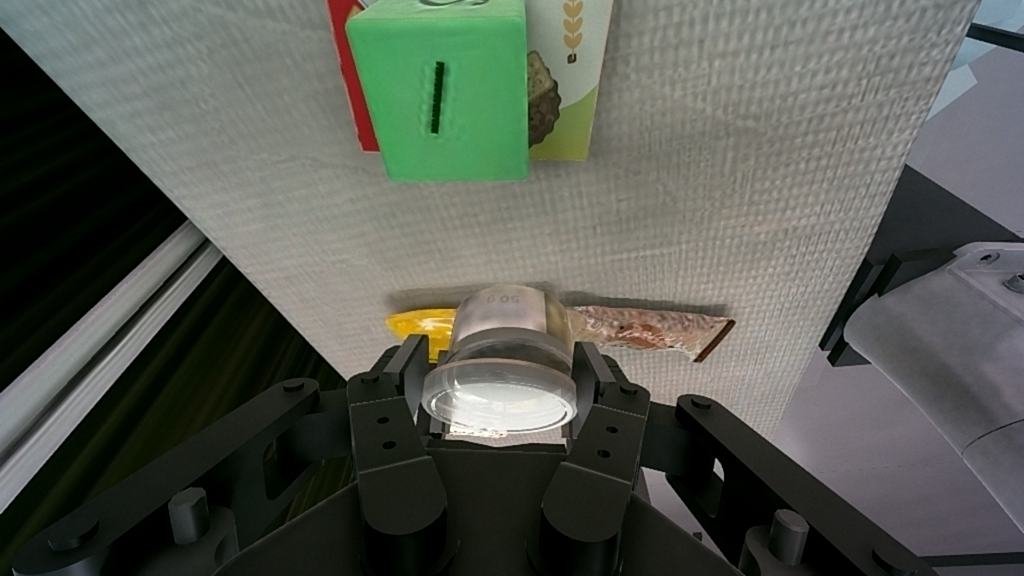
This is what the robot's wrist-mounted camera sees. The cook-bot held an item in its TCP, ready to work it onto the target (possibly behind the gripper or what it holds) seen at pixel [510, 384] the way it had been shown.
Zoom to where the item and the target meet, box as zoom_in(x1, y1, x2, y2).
zoom_in(290, 270, 580, 560)
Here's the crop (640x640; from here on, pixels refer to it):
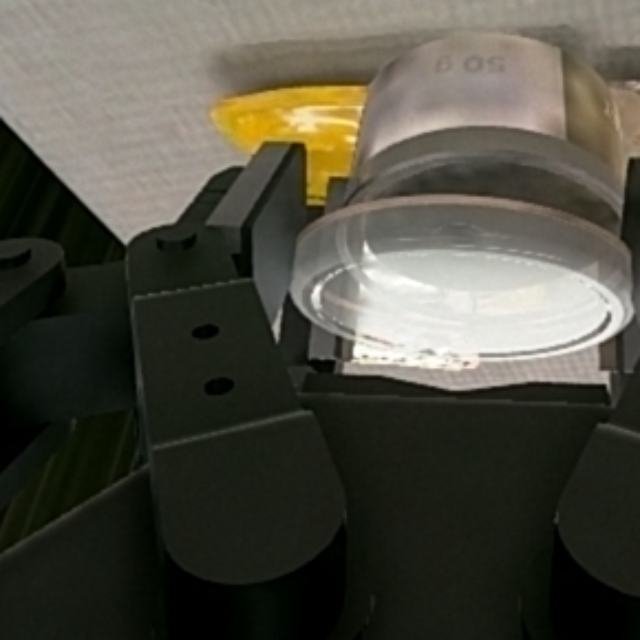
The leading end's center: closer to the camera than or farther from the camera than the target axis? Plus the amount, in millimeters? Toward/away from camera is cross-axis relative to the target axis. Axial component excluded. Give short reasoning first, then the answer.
Leading end at [464, 270], target at [486, 252]
Gap along the axis ≈ 7.4 mm
Pushed straight on, it lands at [466, 235]
Its miss has a component of 15.9 px closer to the camera
Scale that way ≈ 2.91 px/mm
Offset = 15.9 / 2.91 = 5.5 mm
=> 5.5 mm closer
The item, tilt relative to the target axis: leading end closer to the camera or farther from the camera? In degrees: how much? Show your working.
If it were straight, the item would be seen about 59° from end-on
It's seen about 69° from end-on
Its rear end leans 69 - 59 = 10° farther from the camera, so its leading end points closer to the camera
=> 10° closer
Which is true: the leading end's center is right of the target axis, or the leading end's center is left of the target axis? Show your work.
Leading end at [464, 270], target at [486, 252]
Gap along the axis ≈ 7.4 mm
Pushed straight on, it lands at [466, 235]
Its miss has a component of 21.1 px left
Scale that way ≈ 5.19 px/mm
Offset = 21.1 / 5.19 = 4.1 mm
=> Left
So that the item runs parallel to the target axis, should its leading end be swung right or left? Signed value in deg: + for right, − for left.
-2
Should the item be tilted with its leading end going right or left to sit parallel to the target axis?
Left
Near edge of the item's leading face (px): [463, 193]
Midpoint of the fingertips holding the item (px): [465, 205]
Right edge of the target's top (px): [639, 255]
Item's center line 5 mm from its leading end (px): [463, 296]
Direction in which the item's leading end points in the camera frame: [0.04, -0.81, 0.59]
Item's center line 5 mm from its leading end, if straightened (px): [464, 294]
